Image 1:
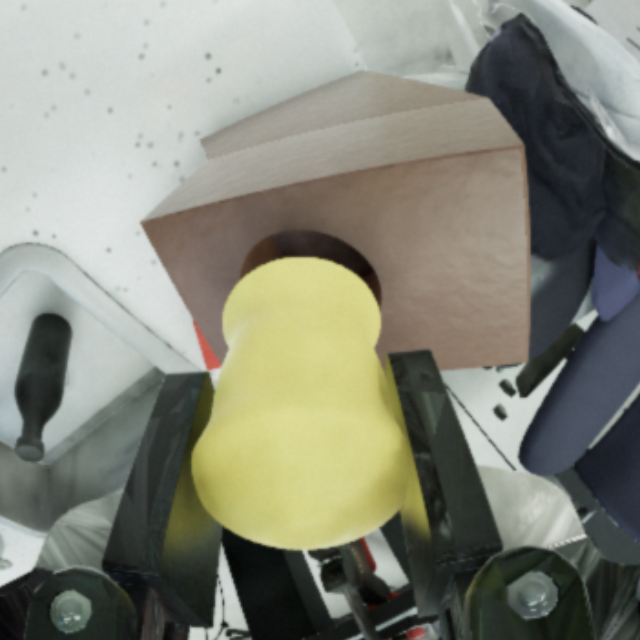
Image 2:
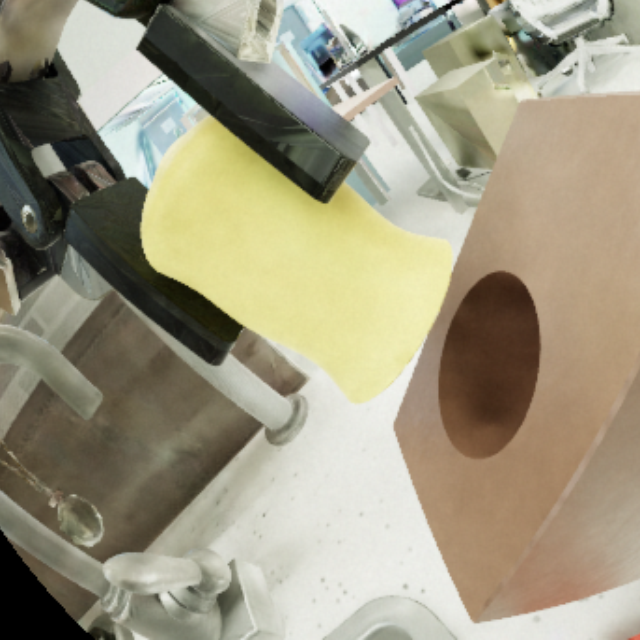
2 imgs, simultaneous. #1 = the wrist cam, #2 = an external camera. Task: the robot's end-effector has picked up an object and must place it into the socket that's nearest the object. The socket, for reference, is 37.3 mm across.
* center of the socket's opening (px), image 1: (309, 293)
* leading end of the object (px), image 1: (301, 327)
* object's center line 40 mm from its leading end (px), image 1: (302, 483)
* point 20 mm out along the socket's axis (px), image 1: (289, 348)
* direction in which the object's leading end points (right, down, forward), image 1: [-0.04, -0.49, 0.87]
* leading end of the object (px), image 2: (395, 319)
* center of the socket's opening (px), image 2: (480, 363)
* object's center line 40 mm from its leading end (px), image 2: (208, 188)
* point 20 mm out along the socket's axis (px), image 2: (380, 343)
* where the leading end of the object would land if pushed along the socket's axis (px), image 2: (479, 338)
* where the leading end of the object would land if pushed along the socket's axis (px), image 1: (318, 279)

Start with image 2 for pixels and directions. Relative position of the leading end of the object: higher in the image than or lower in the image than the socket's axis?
higher

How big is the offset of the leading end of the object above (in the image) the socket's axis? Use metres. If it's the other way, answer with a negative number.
+0.0048

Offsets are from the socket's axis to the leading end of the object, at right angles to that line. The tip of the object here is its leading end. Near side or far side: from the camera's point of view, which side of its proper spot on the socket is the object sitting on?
Far side

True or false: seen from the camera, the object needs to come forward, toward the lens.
True

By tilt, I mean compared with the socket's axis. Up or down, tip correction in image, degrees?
Up 16.1°

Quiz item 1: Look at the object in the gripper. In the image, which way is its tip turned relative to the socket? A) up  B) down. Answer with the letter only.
B

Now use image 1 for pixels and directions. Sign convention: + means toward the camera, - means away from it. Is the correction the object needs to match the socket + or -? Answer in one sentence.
The correction is -.
